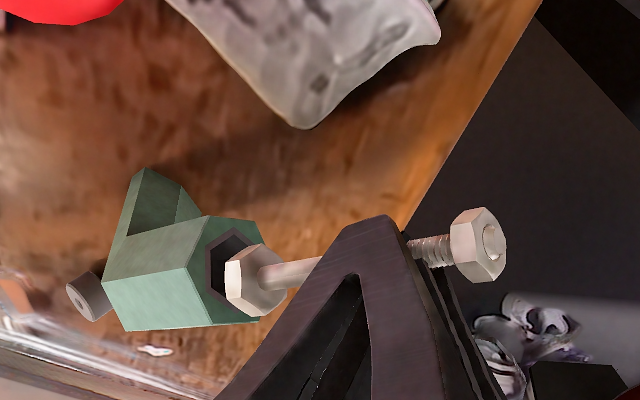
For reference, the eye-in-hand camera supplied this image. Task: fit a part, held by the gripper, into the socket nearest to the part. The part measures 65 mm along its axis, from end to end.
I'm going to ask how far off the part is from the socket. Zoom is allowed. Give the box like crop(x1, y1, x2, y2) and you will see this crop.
crop(130, 70, 460, 400)
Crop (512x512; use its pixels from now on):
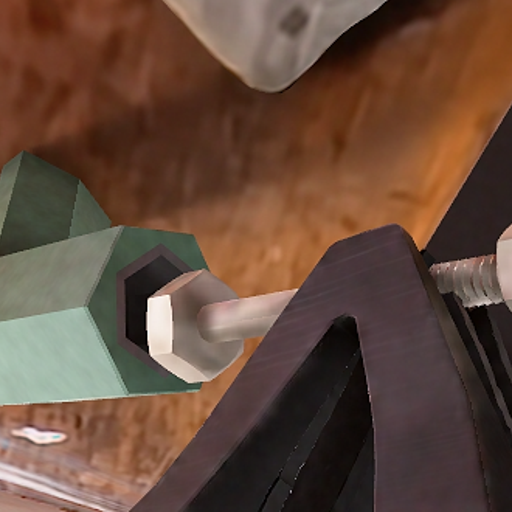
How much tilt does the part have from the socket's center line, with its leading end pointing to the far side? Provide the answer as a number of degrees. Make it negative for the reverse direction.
1.4
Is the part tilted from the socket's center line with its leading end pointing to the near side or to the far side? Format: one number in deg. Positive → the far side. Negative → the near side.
1.4
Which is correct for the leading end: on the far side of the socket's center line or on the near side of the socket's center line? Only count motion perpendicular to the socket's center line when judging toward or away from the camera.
Near side
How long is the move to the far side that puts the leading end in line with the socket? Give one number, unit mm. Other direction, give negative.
4.3
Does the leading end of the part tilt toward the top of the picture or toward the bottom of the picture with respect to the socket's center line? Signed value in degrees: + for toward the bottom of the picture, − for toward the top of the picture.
0.6
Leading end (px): x=183, y=328
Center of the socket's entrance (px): x=163, y=309
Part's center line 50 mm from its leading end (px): x=454, y=285
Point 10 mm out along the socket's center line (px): x=204, y=302
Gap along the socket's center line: 8.9 mm
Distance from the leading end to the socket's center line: 5.5 mm
